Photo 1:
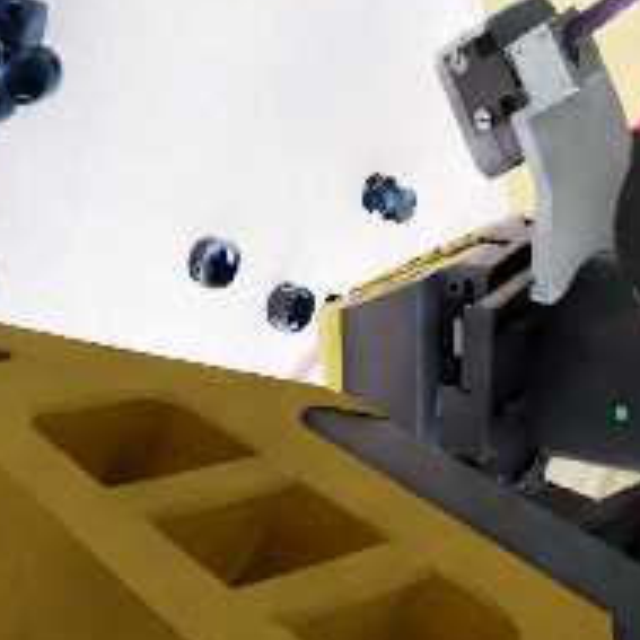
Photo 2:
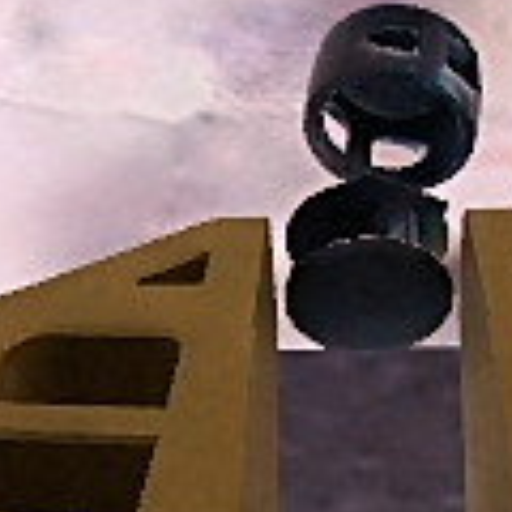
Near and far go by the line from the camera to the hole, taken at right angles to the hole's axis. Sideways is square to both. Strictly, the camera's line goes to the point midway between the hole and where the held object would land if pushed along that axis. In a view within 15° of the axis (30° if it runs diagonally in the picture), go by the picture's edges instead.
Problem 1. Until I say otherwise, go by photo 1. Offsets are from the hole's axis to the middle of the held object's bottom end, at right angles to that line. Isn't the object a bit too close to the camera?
Yes
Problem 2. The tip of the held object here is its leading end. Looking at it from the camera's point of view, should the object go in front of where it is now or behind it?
behind
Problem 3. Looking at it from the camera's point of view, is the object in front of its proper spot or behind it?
front
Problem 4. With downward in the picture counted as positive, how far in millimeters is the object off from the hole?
-3 mm
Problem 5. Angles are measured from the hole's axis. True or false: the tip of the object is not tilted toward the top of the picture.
True
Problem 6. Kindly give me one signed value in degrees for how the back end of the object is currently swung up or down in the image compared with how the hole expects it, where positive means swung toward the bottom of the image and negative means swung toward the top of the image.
-4°
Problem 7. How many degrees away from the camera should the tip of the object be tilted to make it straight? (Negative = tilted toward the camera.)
6°
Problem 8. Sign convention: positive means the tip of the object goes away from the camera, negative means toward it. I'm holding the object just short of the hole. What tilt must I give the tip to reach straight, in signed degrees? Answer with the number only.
6
